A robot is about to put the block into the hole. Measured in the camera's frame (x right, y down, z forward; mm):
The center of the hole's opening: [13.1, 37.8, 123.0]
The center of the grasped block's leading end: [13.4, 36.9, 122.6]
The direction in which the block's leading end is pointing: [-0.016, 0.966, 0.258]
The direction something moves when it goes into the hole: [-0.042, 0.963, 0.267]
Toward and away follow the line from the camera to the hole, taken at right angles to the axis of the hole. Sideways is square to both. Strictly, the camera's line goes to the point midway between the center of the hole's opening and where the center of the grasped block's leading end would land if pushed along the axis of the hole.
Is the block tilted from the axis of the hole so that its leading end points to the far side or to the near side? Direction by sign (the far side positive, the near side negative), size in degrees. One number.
0
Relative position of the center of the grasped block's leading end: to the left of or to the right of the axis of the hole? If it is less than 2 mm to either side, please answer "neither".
neither
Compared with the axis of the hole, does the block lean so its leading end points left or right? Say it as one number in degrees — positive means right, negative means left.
2
